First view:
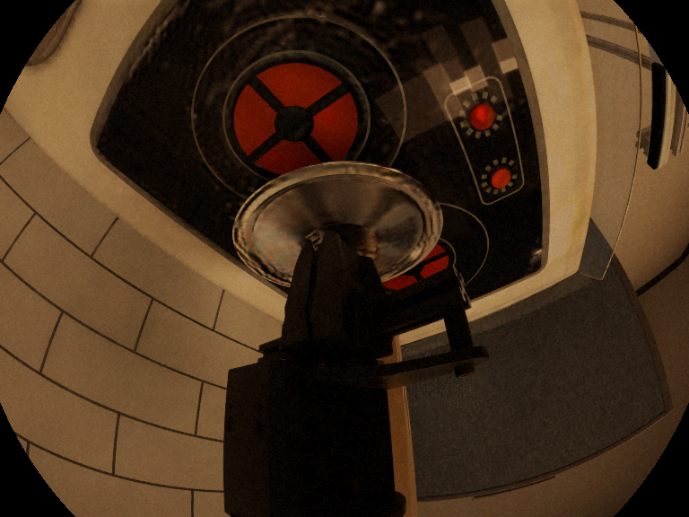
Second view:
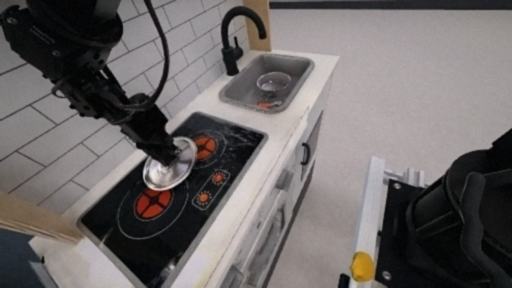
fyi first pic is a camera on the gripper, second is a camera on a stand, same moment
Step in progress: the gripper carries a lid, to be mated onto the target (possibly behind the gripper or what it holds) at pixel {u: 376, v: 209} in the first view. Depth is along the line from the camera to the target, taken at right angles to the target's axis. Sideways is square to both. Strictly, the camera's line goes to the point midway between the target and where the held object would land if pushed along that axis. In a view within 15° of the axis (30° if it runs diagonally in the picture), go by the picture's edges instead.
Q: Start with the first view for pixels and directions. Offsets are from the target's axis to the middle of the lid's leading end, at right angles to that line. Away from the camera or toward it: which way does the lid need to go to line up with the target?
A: toward
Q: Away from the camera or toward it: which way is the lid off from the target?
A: away
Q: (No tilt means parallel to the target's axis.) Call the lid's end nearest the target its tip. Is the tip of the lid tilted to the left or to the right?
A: The tip is tilted to the left.
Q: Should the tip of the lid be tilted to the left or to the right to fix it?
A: The tip should be tilted to the right.
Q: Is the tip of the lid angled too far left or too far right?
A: Too far left
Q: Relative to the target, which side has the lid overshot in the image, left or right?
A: Left
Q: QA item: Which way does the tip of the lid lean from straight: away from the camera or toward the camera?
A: The tip leans 10° toward the camera.
